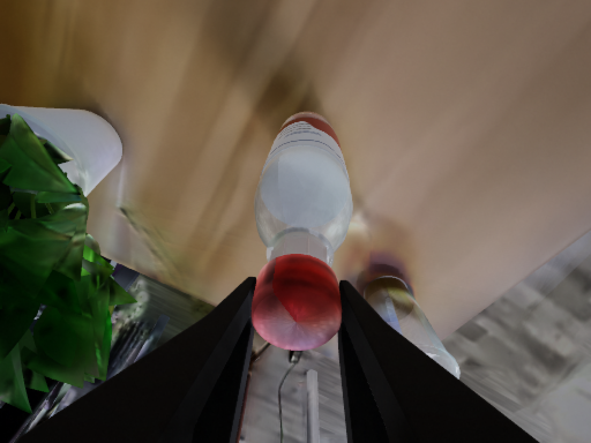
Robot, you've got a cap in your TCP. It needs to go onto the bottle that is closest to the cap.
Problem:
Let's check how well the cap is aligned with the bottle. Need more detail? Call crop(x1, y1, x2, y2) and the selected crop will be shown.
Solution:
crop(220, 180, 390, 350)
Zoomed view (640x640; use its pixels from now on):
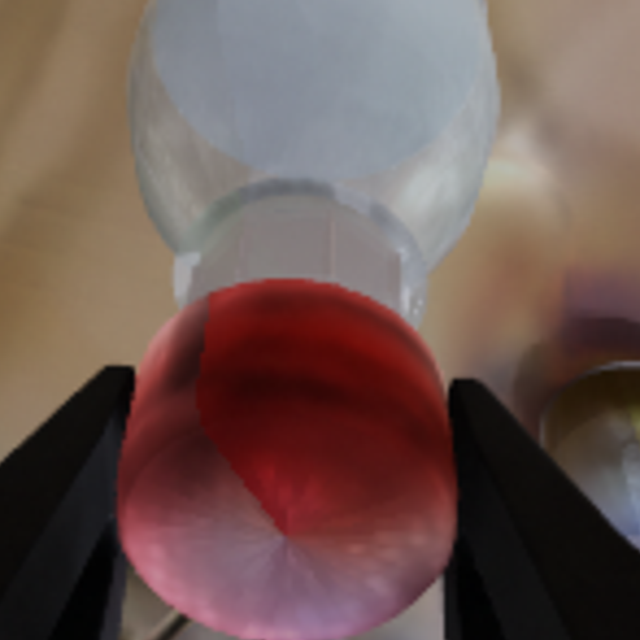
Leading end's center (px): (291, 406)
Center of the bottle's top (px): (294, 366)
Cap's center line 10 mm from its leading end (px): (288, 478)
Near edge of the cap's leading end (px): (298, 277)
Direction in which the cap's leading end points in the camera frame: [0.03, -0.50, 0.87]
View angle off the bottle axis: 40.5°
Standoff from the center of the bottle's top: 11.7 mm
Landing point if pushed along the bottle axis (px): (295, 334)
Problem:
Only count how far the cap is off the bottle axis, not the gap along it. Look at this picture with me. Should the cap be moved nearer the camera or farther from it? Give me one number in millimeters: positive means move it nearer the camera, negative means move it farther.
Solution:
-4.7 mm
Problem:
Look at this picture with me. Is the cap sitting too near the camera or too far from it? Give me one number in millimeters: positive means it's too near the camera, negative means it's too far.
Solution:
+4.7 mm
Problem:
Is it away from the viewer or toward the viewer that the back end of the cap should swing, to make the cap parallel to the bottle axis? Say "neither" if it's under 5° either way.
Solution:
neither
